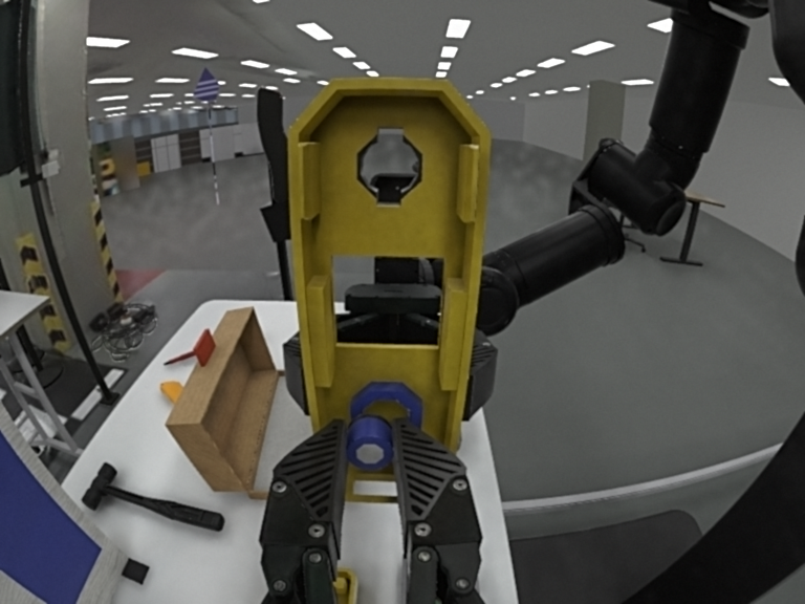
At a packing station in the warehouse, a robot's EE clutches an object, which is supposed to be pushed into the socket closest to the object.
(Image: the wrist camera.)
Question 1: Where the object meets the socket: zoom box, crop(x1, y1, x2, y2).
crop(300, 360, 450, 510)
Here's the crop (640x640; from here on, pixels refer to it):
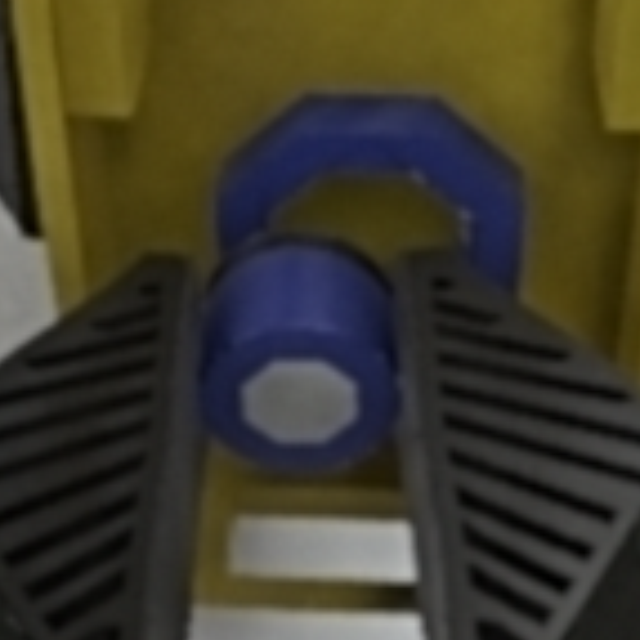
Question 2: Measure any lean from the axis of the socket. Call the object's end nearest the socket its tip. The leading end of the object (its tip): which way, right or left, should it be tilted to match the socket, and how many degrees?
Right, 4°
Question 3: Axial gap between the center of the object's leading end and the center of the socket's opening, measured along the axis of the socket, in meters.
0.0025 m
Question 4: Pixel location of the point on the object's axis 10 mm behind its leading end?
[298, 346]
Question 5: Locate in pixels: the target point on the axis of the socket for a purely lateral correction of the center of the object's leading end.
[367, 269]
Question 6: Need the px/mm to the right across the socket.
8.6
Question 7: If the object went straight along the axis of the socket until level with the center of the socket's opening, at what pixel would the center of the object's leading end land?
[299, 278]
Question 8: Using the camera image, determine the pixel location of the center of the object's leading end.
[297, 292]
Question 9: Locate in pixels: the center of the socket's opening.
[368, 255]
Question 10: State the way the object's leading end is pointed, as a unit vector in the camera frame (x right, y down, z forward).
[-0.08, -0.33, 0.94]
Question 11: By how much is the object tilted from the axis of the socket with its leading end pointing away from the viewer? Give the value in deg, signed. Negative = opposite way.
4
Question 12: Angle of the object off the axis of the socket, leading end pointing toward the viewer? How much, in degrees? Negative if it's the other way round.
-4
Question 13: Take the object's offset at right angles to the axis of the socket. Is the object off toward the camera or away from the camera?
away from the camera
